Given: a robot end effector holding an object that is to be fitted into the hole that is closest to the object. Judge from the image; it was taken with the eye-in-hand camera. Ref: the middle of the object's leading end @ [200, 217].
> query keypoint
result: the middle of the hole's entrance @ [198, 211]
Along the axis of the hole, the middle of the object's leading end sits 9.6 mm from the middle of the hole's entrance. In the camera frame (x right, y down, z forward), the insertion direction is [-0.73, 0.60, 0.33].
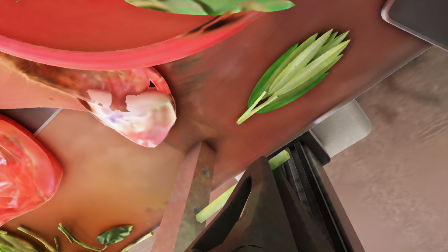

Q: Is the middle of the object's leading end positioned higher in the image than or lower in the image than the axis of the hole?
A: lower

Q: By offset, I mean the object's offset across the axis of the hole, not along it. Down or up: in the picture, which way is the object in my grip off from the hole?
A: down

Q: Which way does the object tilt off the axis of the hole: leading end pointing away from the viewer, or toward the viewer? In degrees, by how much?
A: 16° away

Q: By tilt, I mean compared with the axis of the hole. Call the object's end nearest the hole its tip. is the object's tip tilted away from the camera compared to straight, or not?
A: yes

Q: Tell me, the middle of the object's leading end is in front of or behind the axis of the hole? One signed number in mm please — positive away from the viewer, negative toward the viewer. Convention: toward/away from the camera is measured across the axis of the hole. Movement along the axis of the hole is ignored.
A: -16

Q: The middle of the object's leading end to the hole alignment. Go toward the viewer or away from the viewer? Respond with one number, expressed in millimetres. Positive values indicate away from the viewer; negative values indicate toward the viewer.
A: 16
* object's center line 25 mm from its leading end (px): [219, 203]
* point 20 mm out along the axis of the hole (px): [215, 199]
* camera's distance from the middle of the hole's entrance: 23.5 cm
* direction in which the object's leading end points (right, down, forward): [-0.58, 0.58, 0.57]
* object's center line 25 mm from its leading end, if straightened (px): [224, 200]
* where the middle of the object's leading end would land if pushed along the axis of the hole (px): [191, 224]
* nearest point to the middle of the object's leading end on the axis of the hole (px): [206, 205]
